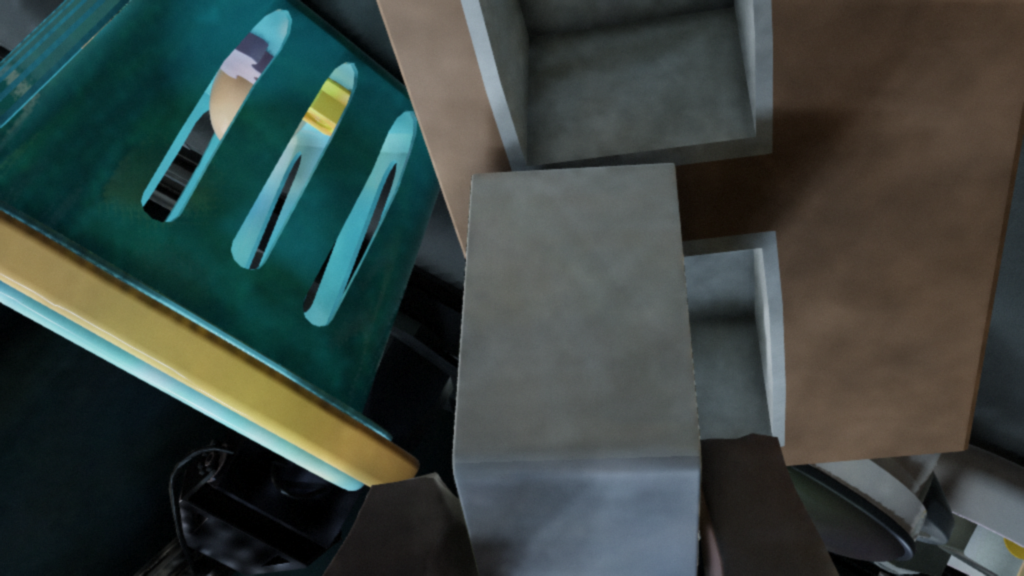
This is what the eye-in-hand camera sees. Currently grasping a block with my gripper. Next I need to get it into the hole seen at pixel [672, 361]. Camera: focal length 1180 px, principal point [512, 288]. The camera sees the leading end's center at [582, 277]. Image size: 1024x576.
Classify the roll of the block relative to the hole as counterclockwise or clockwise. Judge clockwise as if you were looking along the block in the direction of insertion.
clockwise

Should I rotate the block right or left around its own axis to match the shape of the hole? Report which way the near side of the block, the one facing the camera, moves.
left

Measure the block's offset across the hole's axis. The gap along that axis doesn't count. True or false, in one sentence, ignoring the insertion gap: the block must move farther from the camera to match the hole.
True, it must move farther from the camera.

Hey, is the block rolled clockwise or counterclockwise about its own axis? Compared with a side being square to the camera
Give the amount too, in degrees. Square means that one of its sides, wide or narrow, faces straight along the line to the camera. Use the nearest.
counterclockwise, 3°

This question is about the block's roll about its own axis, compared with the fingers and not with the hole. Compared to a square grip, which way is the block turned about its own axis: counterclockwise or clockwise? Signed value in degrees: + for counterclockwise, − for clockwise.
1

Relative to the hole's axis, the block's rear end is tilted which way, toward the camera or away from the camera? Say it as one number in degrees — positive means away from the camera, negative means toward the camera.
0

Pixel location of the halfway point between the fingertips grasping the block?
[585, 439]

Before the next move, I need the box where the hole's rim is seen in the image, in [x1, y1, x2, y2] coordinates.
[550, 247, 775, 452]

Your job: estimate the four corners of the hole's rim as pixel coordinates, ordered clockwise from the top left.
[550, 271], [765, 247], [775, 436], [598, 452]

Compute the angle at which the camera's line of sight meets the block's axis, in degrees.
49°

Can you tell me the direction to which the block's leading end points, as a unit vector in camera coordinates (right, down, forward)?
[0.03, -0.76, 0.65]

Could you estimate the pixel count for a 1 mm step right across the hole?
7.7

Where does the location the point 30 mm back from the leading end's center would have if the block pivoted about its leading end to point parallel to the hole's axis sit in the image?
[587, 504]

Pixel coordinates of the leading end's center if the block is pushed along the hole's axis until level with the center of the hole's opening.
[581, 260]
